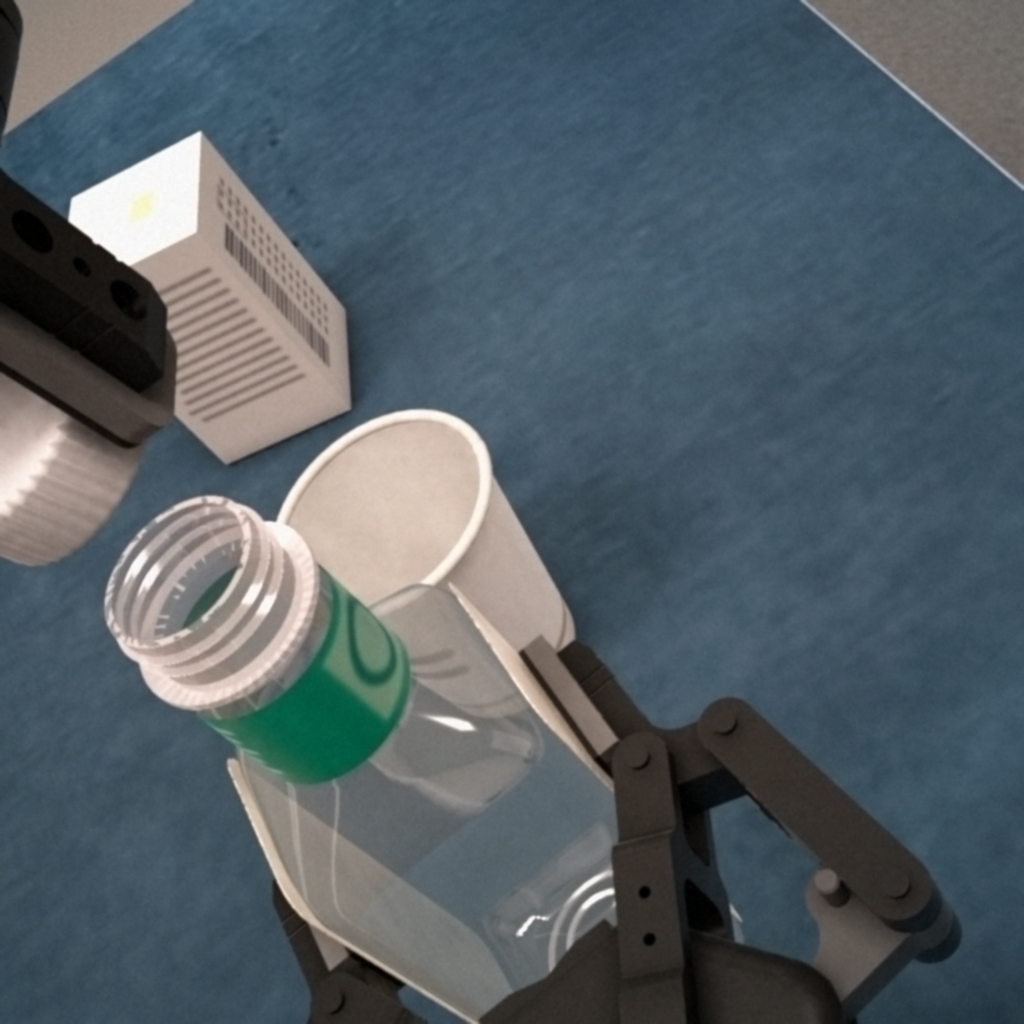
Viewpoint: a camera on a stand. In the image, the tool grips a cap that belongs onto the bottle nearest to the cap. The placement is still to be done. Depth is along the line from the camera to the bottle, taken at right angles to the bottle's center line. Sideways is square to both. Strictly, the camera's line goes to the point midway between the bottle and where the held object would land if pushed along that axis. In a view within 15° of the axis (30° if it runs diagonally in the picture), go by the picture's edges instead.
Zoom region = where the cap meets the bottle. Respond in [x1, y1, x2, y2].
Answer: [0, 280, 490, 770]
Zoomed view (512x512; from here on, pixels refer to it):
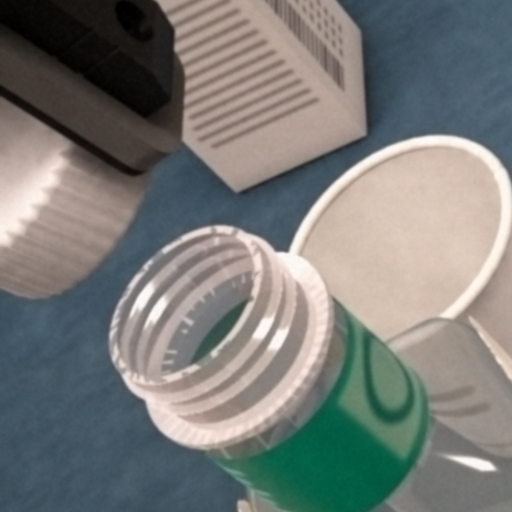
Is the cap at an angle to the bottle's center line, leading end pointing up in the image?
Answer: Yes
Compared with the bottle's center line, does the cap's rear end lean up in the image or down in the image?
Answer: Down
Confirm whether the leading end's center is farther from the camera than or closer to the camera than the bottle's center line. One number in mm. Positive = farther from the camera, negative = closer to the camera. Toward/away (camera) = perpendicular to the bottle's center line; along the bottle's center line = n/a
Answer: -2.3
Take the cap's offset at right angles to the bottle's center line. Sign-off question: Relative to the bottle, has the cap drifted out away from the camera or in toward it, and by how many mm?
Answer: In toward the camera, 2.3 mm
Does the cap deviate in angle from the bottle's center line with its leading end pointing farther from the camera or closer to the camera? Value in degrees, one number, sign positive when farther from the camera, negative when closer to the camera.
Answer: -1
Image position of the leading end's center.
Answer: (76, 182)
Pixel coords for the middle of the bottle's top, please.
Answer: (184, 302)
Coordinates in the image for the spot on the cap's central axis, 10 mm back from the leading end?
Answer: (19, 155)
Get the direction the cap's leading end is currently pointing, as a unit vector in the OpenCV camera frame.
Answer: [0.59, 0.35, 0.72]
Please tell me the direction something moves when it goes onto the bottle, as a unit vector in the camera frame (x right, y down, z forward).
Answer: [0.44, 0.54, 0.72]
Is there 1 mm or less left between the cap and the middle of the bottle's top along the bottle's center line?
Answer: No
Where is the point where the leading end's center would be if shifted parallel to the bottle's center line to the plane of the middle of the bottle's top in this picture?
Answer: (204, 293)
